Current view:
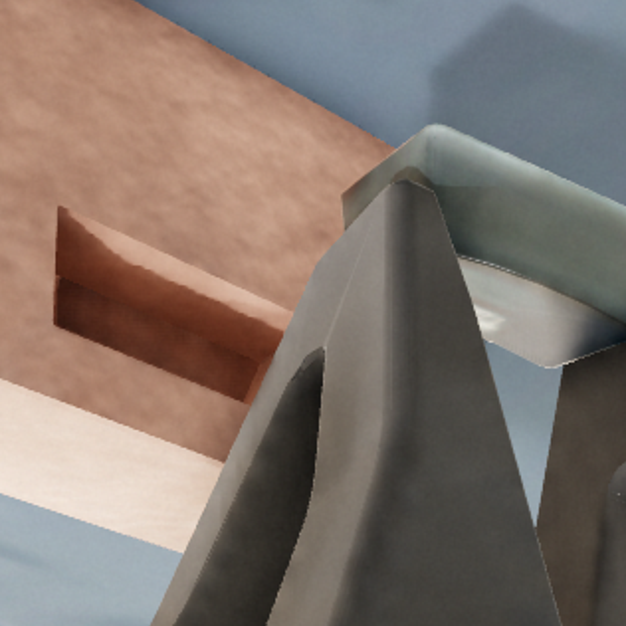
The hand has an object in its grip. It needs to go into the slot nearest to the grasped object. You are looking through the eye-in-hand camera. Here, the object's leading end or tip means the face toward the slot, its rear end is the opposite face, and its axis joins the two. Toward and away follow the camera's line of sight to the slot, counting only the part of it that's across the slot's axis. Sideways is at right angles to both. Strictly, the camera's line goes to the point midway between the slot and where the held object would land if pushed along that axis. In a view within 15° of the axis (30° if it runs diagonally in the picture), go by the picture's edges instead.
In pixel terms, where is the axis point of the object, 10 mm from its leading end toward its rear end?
(514, 254)

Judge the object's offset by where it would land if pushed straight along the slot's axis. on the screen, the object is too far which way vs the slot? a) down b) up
a

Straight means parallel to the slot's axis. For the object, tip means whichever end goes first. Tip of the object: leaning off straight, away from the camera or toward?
Away

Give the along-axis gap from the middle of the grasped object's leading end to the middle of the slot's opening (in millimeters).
22.3

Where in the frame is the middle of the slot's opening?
(182, 318)

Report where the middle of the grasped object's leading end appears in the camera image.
(455, 290)

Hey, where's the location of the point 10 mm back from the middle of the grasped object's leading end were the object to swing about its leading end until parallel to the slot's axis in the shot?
(526, 242)

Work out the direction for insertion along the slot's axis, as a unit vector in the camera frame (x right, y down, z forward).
[-0.65, 0.51, 0.56]

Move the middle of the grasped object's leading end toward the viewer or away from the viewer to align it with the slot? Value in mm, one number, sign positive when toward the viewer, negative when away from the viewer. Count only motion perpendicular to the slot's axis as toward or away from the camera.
9.6
